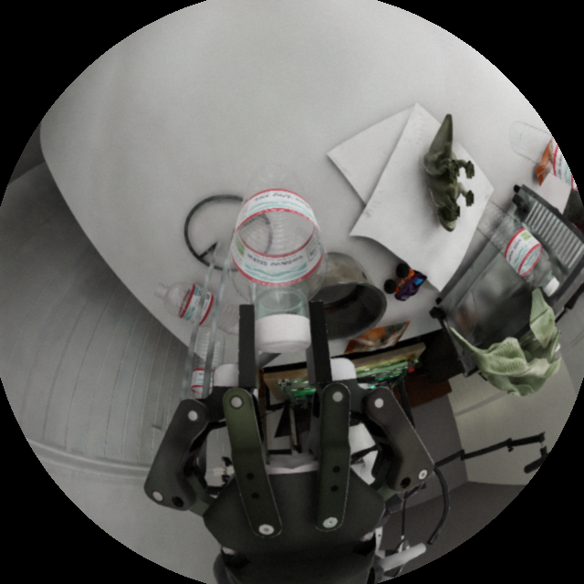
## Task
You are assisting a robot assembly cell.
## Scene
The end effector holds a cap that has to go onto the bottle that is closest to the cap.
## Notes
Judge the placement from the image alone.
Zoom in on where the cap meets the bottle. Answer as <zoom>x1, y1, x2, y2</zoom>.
<zoom>210, 250, 320, 360</zoom>
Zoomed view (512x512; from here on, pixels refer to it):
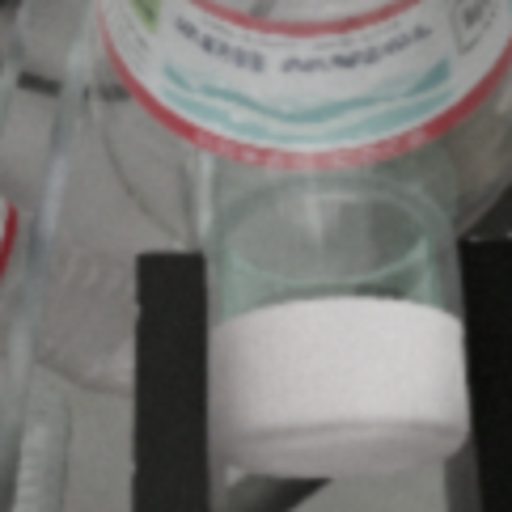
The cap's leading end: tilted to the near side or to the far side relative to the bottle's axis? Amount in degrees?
14° to the near side
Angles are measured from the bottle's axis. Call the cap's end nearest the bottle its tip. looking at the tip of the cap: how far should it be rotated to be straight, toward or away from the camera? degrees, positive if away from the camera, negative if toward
+14°
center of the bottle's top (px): (328, 267)
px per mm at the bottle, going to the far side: 5.6
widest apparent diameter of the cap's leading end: 267 px
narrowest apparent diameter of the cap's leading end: 88 px
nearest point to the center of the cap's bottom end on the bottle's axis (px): (333, 347)
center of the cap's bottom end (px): (335, 348)
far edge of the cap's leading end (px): (337, 386)
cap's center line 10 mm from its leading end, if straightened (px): (340, 432)
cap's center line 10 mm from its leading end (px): (340, 441)
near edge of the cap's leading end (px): (332, 298)
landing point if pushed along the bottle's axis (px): (330, 268)
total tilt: 14°
